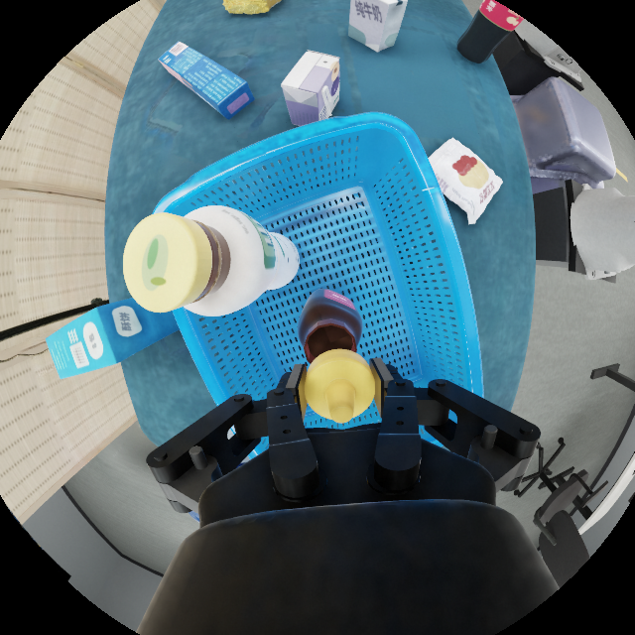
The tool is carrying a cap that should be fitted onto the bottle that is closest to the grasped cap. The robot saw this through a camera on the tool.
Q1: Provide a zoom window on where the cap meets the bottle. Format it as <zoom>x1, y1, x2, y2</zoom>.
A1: <zoom>260, 290, 430, 460</zoom>
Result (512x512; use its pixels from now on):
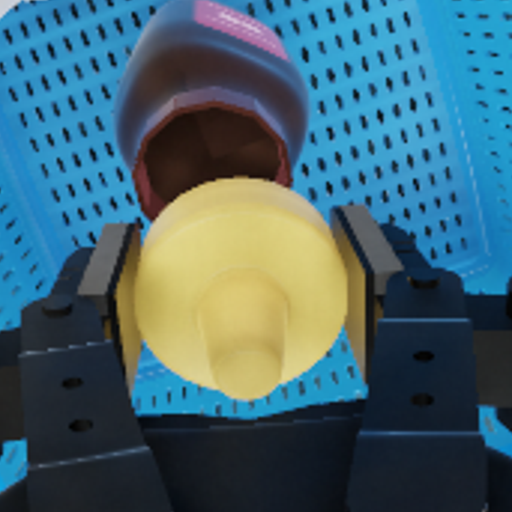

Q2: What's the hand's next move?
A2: Shift the cap 4.4 mm left and 15.5 mm towards the camera. Then guide it straight on.

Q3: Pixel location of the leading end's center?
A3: (238, 270)

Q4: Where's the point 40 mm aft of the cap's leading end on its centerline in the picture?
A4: (247, 376)

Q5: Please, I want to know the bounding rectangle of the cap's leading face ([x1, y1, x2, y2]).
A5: [140, 177, 337, 352]

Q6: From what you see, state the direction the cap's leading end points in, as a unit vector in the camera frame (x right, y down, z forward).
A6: [0.04, -0.20, 0.98]

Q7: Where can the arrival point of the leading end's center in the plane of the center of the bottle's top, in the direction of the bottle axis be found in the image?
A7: (236, 242)

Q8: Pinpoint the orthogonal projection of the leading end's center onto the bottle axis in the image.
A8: (213, 202)

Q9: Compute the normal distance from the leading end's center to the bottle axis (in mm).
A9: 16.1 mm
